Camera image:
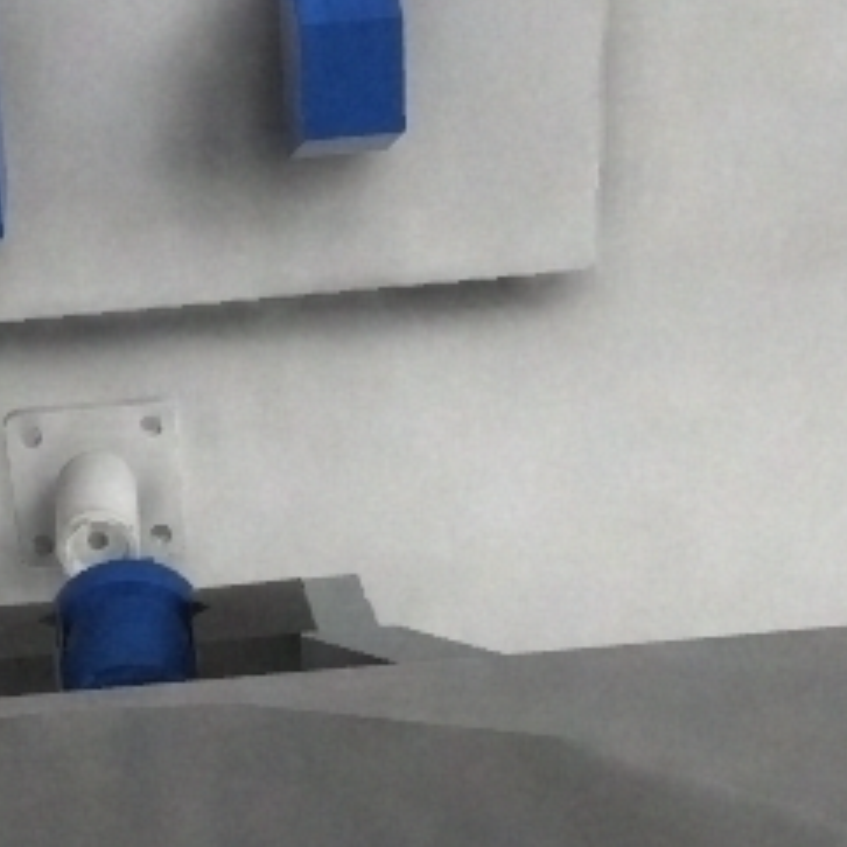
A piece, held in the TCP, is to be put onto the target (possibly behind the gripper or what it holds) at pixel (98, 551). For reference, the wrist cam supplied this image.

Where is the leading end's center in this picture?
(126,618)
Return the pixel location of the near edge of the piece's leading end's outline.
(124,555)
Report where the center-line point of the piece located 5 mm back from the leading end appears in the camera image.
(128,653)
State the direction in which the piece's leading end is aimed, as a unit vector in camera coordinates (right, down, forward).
[-0.05, -0.63, 0.78]
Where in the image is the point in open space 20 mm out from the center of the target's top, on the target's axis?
(101,651)
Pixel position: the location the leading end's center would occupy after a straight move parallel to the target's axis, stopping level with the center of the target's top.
(120,511)
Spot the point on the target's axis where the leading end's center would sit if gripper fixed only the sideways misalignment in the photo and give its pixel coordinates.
(101,661)
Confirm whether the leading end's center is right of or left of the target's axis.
right
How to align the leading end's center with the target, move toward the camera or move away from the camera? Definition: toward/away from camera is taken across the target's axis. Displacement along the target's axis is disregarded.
away
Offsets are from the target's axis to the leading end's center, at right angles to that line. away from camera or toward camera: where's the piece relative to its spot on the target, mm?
toward camera, 4.2 mm
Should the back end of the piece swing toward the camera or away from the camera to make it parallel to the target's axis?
toward
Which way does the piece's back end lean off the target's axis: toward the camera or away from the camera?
away
